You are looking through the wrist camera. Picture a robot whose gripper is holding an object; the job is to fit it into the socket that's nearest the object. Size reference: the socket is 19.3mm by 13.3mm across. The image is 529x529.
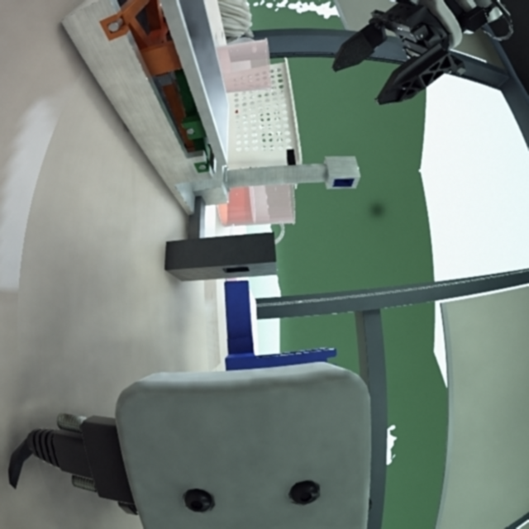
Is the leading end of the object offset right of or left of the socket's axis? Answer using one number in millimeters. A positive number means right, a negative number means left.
0

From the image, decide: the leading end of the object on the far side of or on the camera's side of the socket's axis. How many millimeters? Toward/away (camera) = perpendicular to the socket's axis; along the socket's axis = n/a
Hard to tell from this view: probably between 10 mm to the camera's side and 2 mm to the far side. A closer look or another angle would help.

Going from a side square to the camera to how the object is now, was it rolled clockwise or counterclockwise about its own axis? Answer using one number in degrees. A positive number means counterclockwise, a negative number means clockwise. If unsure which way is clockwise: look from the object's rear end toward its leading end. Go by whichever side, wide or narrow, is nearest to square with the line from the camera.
1

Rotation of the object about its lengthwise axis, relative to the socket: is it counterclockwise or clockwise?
Clockwise

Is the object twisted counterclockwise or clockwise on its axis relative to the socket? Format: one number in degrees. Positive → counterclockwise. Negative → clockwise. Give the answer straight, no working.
-7

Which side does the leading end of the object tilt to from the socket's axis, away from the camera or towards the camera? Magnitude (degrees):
1° towards
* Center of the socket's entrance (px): [236, 269]
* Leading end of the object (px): [236, 281]
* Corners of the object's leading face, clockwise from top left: [223, 281], [248, 279], [248, 282], [224, 284]
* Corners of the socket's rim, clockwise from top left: [221, 268], [247, 266], [249, 271], [225, 273]
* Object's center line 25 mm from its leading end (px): [238, 315]
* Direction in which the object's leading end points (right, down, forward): [-0.08, -0.96, 0.26]
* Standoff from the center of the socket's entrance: 9 mm
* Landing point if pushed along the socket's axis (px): [236, 269]
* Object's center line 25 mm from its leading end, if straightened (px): [237, 315]
